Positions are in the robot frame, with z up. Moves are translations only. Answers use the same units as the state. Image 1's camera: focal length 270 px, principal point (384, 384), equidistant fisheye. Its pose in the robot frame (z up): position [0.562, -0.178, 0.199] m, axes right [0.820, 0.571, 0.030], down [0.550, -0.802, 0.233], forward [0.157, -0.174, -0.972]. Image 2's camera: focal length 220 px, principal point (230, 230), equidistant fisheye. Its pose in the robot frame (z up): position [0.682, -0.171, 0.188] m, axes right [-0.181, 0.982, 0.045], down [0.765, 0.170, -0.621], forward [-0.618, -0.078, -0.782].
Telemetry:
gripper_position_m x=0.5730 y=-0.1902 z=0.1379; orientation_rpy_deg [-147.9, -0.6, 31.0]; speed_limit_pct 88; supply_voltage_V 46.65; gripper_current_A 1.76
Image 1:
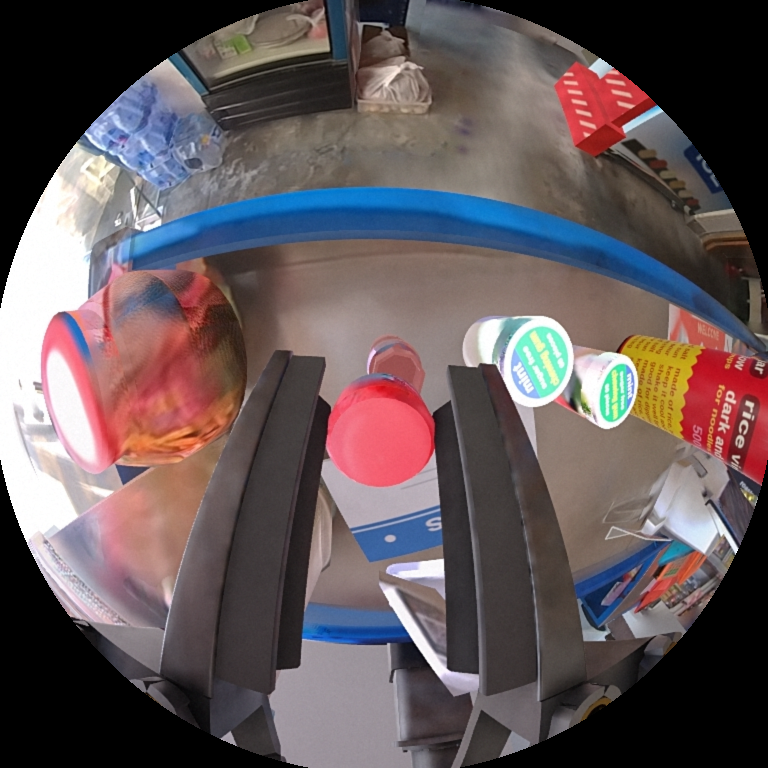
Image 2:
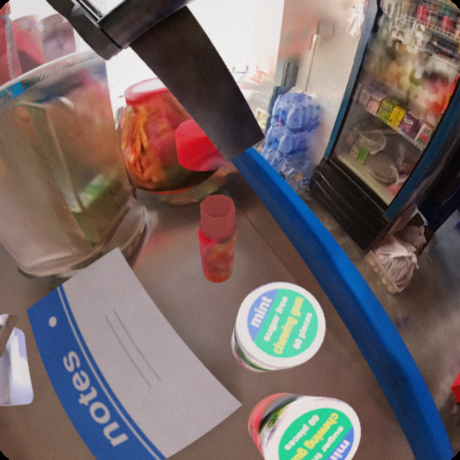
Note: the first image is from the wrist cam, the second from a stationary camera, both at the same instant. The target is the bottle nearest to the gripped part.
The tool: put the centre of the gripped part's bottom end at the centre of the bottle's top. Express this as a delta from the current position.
x=0.0040 y=0.0093 z=-0.0341
